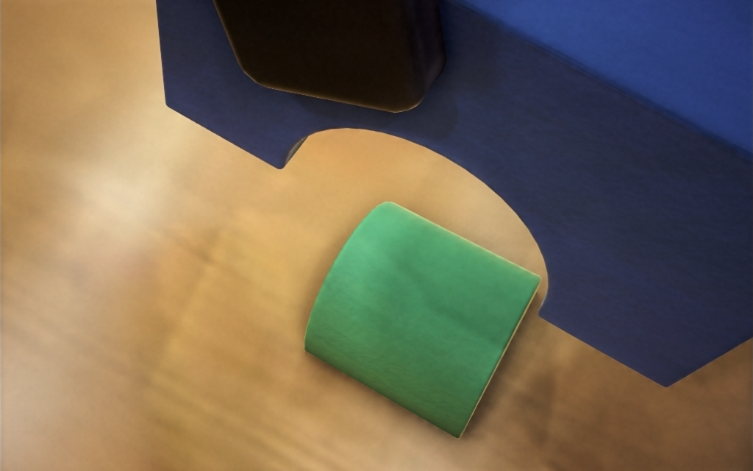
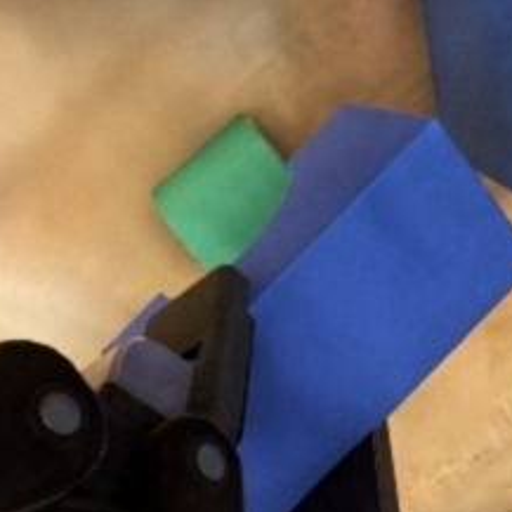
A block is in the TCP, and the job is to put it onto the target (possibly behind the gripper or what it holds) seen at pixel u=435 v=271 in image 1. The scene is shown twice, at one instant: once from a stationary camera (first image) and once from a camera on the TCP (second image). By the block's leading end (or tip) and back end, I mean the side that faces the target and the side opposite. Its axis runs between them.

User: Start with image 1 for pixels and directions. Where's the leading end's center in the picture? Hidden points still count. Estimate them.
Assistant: [462, 150]

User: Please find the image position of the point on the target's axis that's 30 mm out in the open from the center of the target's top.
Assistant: [457, 173]

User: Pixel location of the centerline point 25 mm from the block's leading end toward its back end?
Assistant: [525, 21]

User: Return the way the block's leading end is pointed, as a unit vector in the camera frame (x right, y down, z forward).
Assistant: [-0.19, 0.49, 0.85]

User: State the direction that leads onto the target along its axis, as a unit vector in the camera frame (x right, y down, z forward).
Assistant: [-0.05, 0.54, 0.84]

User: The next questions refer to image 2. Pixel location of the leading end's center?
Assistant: [278, 280]

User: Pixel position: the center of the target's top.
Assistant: [245, 219]

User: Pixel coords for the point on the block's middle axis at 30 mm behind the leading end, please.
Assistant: [325, 331]

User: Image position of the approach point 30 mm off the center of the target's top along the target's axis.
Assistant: [265, 263]

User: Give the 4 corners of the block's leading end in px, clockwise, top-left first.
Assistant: [344, 100], [436, 216], [219, 439], [98, 353]

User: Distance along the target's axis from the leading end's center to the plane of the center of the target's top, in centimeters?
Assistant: 3.76 cm

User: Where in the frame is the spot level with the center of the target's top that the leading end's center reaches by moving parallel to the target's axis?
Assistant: [251, 222]

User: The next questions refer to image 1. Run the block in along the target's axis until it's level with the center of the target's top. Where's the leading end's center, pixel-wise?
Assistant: [433, 280]

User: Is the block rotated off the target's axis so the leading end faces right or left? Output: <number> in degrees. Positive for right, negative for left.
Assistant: -9

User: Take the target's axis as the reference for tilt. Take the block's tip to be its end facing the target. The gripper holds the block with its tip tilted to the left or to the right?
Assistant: The tip is tilted to the left.

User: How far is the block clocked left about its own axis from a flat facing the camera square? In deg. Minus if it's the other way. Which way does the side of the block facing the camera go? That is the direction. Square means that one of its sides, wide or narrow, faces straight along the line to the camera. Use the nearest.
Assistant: 4

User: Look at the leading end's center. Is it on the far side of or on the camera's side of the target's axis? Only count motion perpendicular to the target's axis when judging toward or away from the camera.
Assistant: Camera's side

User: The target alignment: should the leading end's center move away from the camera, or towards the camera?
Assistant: Away

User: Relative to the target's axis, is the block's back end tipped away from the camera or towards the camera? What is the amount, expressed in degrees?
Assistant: Towards, 1°

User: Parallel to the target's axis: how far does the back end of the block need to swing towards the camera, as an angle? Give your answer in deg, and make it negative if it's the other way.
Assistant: -1

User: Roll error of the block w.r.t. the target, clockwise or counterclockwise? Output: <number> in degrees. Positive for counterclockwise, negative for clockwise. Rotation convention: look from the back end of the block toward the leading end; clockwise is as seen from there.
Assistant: 2

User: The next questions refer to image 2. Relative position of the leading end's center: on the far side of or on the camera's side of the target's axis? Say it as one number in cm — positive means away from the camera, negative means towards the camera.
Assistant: 0.15

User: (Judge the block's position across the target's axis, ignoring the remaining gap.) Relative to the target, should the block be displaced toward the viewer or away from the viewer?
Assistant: Toward the viewer
